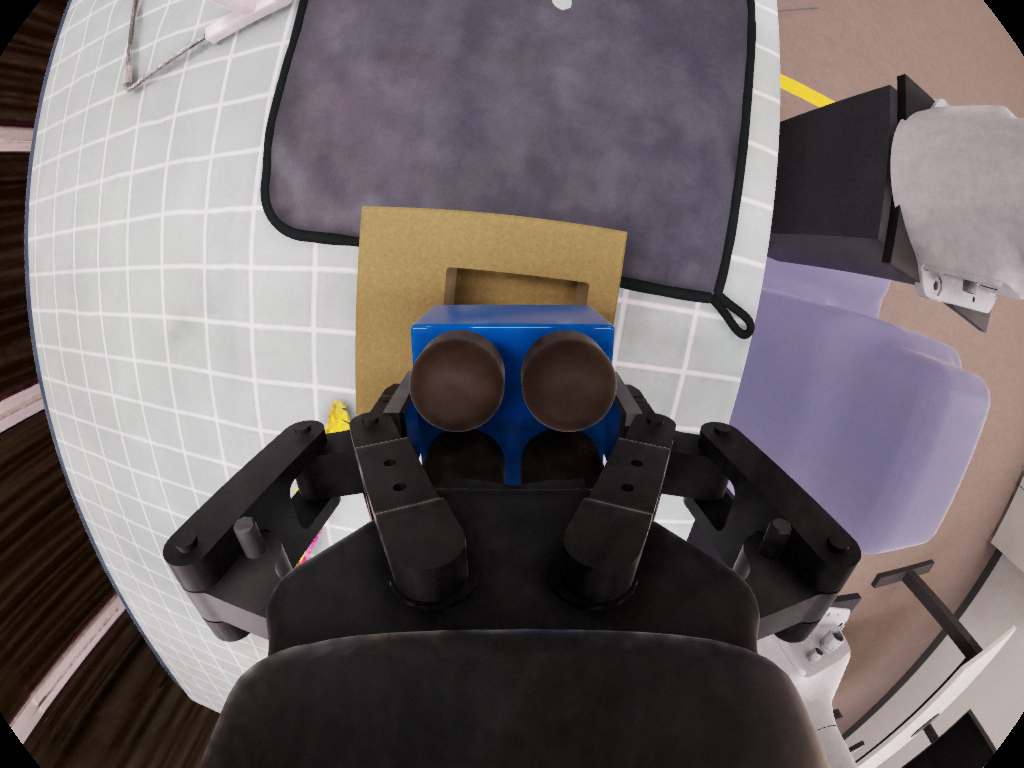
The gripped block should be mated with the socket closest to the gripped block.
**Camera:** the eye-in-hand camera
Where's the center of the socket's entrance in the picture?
x=510, y=343
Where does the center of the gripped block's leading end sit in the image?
x=511, y=380
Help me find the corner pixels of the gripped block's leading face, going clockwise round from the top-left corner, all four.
x=432, y=305, x=591, y=305, x=582, y=447, x=440, y=447
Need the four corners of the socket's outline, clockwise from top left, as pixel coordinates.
x=446, y=266, x=589, y=283, x=568, y=415, x=437, y=401
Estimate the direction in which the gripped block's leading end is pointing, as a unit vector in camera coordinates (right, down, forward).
[-0.01, -0.34, 0.94]
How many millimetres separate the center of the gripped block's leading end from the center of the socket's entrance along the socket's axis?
Hard to tell from nearly end-on: about 18 to 39 mm. A side view would help.
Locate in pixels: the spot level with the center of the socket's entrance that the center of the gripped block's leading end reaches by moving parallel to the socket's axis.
x=512, y=362
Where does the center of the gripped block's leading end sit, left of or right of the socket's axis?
Right
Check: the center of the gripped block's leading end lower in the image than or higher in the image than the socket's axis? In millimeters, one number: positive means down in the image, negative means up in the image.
+8.9
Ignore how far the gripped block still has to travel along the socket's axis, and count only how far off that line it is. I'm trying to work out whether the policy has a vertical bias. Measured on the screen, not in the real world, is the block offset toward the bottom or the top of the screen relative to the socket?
Bottom
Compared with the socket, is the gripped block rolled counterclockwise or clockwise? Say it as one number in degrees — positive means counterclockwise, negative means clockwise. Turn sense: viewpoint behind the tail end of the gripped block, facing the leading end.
+6
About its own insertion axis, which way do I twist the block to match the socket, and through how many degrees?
Clockwise, through 6 degrees.
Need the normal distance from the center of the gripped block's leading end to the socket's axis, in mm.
9.0 mm
